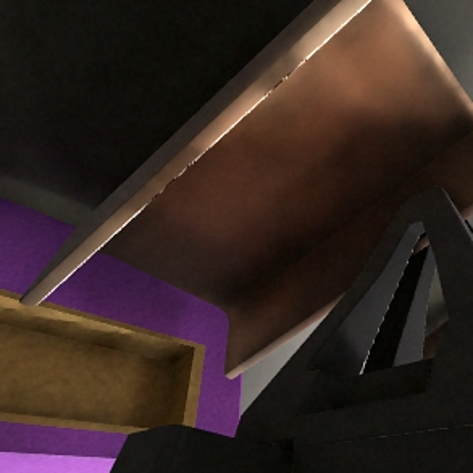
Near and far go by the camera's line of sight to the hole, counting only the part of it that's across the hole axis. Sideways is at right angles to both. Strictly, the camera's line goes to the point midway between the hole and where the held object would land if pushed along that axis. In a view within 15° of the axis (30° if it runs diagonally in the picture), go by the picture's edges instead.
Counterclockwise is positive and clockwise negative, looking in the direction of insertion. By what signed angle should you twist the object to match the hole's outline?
+6.2°
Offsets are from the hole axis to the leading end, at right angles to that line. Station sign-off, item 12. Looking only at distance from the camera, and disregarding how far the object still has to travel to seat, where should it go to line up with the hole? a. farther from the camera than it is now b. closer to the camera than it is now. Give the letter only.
b
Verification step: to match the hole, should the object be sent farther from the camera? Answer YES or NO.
NO
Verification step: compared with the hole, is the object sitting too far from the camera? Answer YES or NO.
YES
